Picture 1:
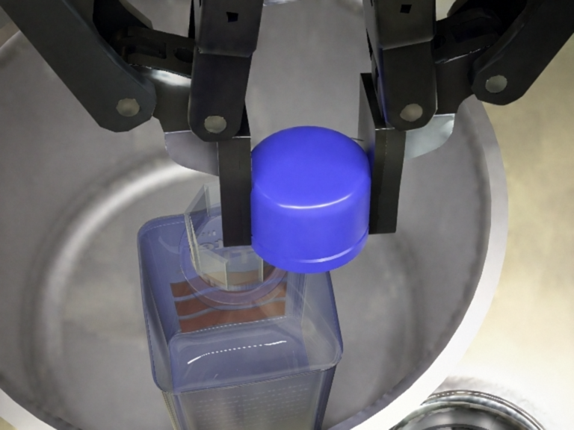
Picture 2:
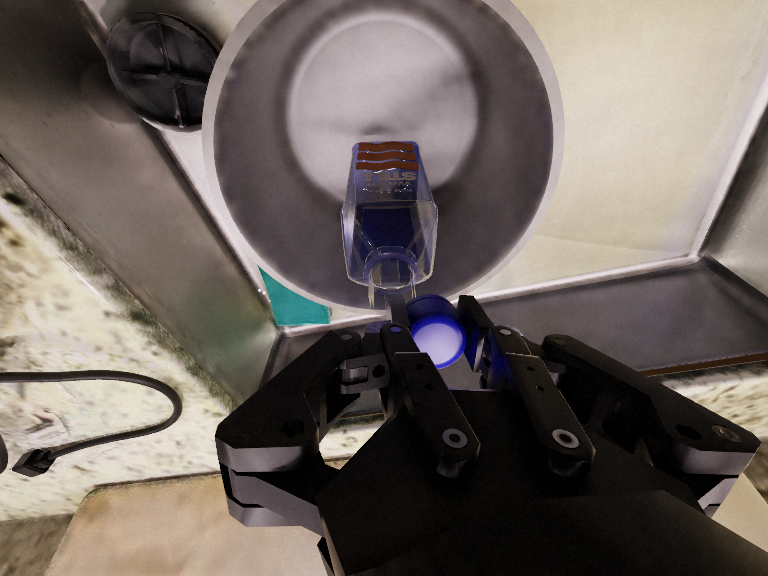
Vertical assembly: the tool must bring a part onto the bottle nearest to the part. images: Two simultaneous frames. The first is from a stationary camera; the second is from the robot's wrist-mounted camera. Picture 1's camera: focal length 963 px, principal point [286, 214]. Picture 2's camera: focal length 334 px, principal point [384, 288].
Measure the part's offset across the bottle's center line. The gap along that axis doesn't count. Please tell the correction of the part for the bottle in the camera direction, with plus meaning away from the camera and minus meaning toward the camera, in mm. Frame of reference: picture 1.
+5.4 mm
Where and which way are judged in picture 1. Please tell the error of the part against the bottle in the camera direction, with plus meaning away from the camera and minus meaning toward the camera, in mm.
-5.4 mm
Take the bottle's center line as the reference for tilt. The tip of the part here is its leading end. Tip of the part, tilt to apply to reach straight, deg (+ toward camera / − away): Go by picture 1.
-18°
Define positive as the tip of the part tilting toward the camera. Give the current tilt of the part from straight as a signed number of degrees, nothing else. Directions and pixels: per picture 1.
18
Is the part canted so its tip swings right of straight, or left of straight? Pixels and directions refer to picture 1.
Right
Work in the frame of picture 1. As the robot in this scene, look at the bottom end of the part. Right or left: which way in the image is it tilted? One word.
right
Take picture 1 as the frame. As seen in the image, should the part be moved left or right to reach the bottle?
Left
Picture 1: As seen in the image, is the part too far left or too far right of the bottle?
Too far right
